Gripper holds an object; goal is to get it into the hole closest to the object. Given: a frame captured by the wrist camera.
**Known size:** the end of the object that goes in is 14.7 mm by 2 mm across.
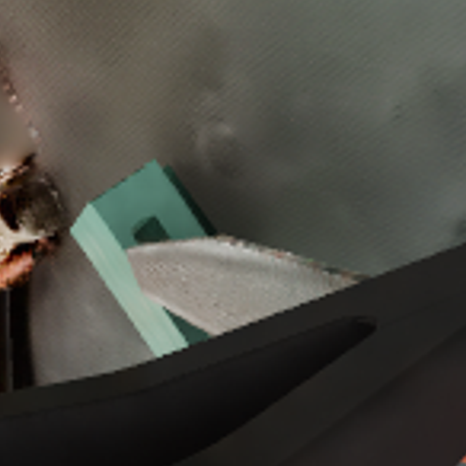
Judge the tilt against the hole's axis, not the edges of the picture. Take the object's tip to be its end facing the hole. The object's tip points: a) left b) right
a
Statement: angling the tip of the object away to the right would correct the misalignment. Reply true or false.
true
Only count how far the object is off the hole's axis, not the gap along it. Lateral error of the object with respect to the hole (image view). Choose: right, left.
Left
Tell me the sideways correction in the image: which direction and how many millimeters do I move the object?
Right, 6 mm
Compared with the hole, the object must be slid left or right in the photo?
Right
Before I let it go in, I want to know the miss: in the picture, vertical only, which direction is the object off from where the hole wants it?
Down
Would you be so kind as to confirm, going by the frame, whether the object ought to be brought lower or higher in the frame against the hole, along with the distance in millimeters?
Higher, 2 mm
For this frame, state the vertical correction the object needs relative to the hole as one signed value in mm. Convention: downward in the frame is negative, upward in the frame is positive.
+2 mm
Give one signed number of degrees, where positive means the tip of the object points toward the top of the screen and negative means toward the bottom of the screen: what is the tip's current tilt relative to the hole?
10
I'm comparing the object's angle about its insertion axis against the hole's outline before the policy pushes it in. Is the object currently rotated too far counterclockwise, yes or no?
No.
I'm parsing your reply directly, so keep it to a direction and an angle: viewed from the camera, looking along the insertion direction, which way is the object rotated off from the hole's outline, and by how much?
clockwise 10°
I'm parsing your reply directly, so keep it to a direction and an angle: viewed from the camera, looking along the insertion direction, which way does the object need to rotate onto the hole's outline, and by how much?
counterclockwise 10°
